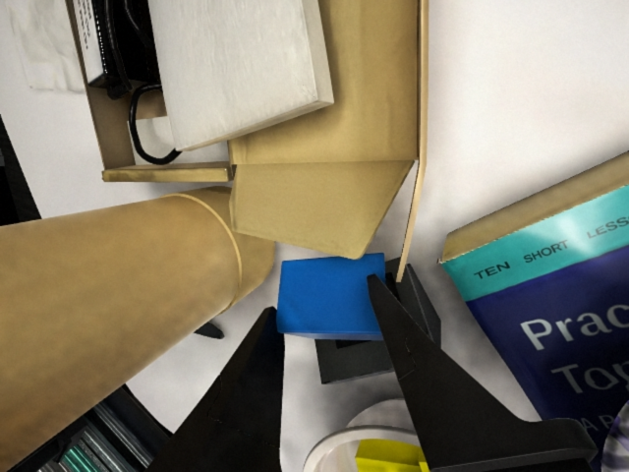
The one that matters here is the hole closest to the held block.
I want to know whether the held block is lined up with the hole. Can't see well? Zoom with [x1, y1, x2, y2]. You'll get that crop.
[320, 240, 490, 410]
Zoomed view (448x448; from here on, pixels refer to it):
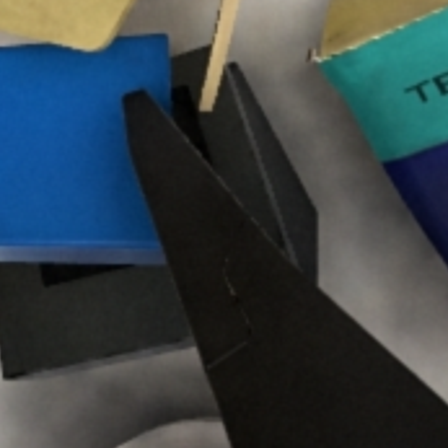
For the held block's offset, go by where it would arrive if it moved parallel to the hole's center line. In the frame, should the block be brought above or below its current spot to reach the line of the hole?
Above
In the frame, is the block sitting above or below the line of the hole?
Below
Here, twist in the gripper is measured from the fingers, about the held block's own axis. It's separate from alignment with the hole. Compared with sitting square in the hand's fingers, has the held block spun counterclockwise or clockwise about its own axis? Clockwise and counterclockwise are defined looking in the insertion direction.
clockwise
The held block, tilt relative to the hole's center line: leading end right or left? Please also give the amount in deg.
2 deg left
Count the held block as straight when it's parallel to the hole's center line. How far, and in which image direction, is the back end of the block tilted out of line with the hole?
2° to the right
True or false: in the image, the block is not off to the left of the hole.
False
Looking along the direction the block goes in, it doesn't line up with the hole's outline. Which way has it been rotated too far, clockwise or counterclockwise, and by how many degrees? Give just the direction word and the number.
clockwise 14
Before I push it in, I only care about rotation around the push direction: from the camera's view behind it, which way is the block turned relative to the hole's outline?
Clockwise
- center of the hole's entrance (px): (116, 184)
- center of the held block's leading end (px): (71, 173)
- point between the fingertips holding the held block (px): (8, 143)
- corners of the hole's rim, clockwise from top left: (14, 137), (187, 83), (236, 240), (43, 287)
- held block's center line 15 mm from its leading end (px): (46, 156)
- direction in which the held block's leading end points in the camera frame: [0.38, 0.39, 0.84]
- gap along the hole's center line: 24.3 mm
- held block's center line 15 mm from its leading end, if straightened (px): (44, 155)
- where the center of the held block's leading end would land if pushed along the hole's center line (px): (106, 195)
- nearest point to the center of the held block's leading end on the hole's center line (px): (82, 159)
